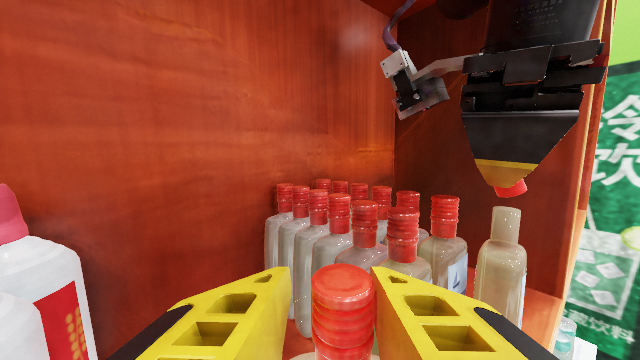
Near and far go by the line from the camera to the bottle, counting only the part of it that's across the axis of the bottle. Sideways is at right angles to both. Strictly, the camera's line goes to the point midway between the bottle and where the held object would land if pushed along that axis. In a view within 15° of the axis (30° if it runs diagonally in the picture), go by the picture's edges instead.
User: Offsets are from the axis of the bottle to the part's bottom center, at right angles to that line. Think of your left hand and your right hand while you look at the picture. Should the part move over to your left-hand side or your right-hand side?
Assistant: It should move over to the left-hand side.
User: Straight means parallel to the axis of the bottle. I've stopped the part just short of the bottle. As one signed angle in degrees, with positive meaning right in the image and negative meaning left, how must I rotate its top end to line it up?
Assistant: 21°
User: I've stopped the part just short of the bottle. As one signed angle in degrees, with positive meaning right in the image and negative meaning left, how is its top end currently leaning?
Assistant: -21°
